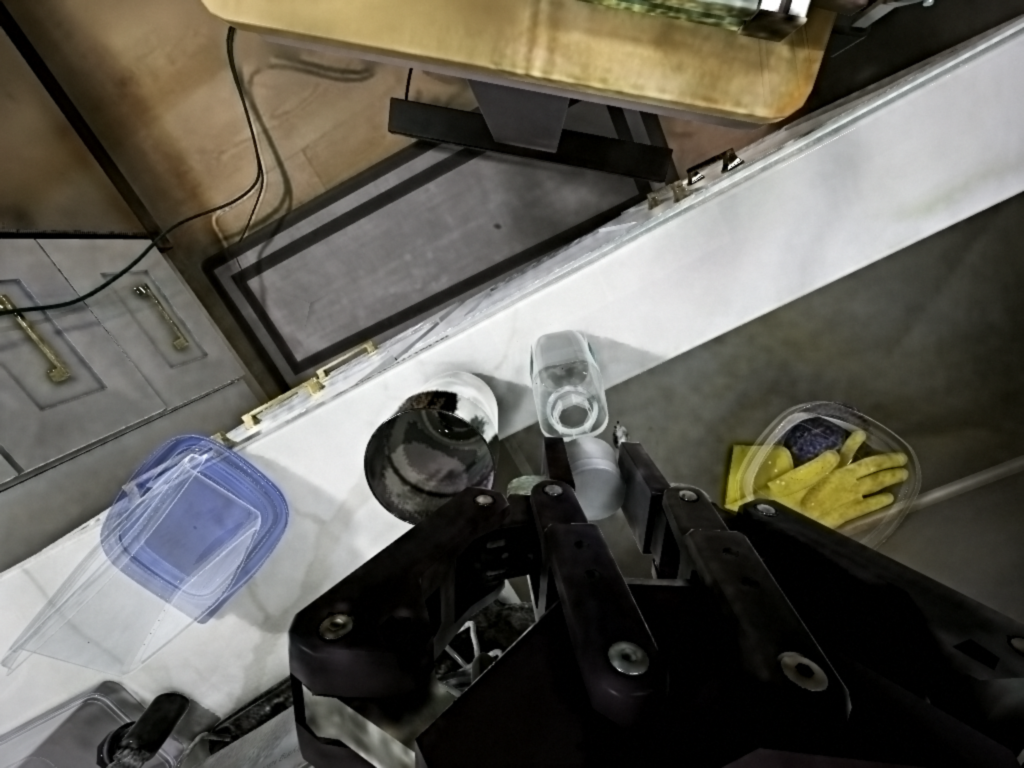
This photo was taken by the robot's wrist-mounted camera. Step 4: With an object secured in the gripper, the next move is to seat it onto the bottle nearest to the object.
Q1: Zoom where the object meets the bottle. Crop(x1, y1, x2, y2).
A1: crop(510, 340, 680, 510)
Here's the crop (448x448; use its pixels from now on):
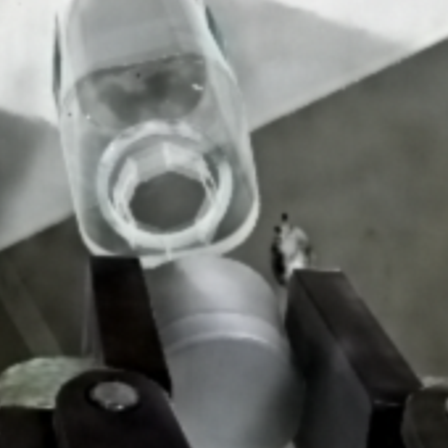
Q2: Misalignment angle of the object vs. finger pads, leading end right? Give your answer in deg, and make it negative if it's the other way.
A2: 0
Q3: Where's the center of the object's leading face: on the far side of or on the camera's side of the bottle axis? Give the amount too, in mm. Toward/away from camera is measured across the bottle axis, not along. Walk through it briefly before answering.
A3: Leading end at [197, 322], bottle at [169, 213]
Gap along the axis ≈ 34.9 mm
Pushed straight on, it lands at [176, 228]
Its miss has a component of 16.6 px away from the camera
Scale that way ≈ 5.5 px/mm
Offset = 16.6 / 5.5 = 3.0 mm
Answer: 3.0 mm to the far side
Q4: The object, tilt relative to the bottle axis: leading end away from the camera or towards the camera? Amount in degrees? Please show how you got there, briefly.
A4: Leading end at [197, 322]
10 mm back along its center line: [207, 366]
If it were straight, that would be at [205, 356]
The difference has a component of 11.1 px away from the camera
At about 6.67 px/mm, that's 11.1 / 6.67 = 1.7 mm
Its back end leans asin(1.7 / 10) = 10° that way, so its leading end points towards the camera
Answer: 10° towards
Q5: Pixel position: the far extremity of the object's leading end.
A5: [211, 385]
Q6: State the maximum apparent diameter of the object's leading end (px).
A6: 164
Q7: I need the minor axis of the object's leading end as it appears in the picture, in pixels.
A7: 132
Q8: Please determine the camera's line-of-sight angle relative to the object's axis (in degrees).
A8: 37
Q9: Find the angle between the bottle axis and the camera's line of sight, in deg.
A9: 22
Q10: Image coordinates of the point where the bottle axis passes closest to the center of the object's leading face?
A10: [189, 304]
